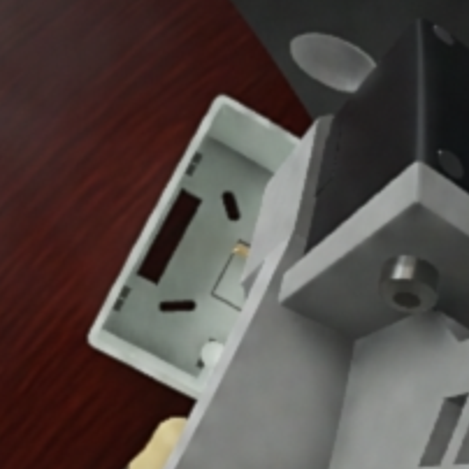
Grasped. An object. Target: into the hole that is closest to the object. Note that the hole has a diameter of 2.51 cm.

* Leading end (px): [194, 426]
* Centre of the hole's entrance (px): [334, 64]
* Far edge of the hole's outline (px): [327, 83]
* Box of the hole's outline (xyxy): [294, 36, 375, 90]
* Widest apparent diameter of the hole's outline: 88 px
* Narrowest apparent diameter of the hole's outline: 44 px
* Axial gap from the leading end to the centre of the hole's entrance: 111.5 mm
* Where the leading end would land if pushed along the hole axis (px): [352, 71]
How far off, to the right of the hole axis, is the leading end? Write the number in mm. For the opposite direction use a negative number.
+5.5
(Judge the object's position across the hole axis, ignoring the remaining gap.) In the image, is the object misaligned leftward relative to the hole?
No
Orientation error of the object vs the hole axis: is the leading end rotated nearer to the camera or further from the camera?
Nearer
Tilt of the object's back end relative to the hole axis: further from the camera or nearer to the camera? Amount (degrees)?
Further, 14.2 degrees
